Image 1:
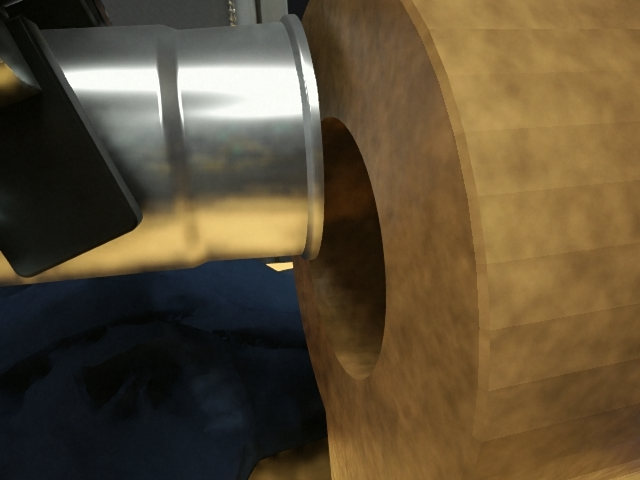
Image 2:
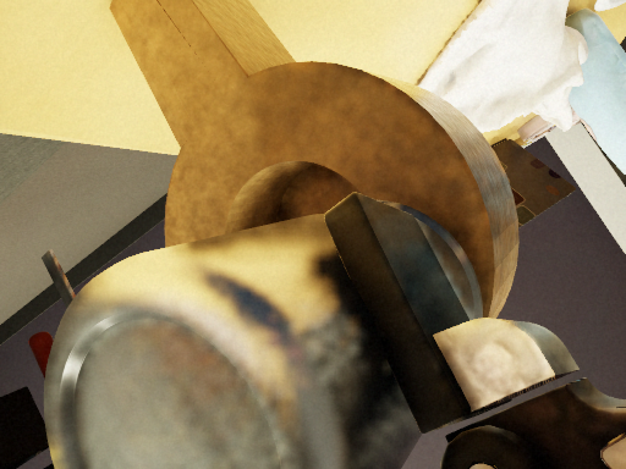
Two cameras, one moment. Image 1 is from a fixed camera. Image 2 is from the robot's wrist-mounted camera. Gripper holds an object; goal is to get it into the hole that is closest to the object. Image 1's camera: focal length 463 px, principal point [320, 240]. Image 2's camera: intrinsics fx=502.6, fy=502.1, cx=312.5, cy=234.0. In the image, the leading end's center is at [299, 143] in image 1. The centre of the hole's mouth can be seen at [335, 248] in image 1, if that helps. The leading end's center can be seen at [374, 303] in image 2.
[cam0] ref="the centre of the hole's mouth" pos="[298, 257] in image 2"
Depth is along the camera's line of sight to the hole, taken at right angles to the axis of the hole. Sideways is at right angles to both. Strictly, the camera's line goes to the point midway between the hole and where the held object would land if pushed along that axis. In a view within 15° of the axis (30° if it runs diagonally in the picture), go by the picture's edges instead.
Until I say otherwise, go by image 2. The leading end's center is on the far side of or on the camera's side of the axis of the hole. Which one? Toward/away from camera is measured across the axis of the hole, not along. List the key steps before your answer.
Image 2: leading end at [374, 303], hole at [298, 257]
Image 1: leading end at [299, 143], hole at [335, 248]
Let g be the gap along the axis, d the offset away from image 2's camera, and s the offset downward in image 2
s ≈ 22.2 mm
In image 2 it looks -15.0 mm out along the axis: 0.56 g + 0.82 d - 0.11 s = -15.0
In image 1 it looks 5.7 mm out along the axis: 0.96 g - 0.26 d - 0.09 s = 5.7
Solving: g = 3.3 mm, d = -17.5 mm
=> camera's side
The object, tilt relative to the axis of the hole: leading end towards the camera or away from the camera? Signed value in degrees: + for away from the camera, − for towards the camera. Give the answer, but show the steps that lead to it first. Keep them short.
Leading end at [374, 303]
50 mm back along its center line: [284, 365]
If it were straight, that would be at [273, 376]
The difference has a component of 14.1 px towards the camera
At about 3.97 px/mm, that's 14.1 / 3.97 = 3.6 mm
Its tail end leans asin(3.6 / 50) = 4° that way, so its leading end points away from the camera
=> 4
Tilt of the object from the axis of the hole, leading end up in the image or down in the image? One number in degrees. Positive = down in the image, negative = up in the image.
1
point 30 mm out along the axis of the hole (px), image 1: [200, 264]
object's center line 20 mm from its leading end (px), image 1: [217, 150]
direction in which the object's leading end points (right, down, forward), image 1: [0.98, -0.11, 0.17]
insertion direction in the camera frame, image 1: [0.96, -0.11, 0.24]
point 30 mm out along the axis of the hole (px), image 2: [237, 280]
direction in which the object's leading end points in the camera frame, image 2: [0.45, -0.11, 0.88]
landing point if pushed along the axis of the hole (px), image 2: [379, 300]
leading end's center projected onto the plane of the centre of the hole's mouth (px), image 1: [312, 142]
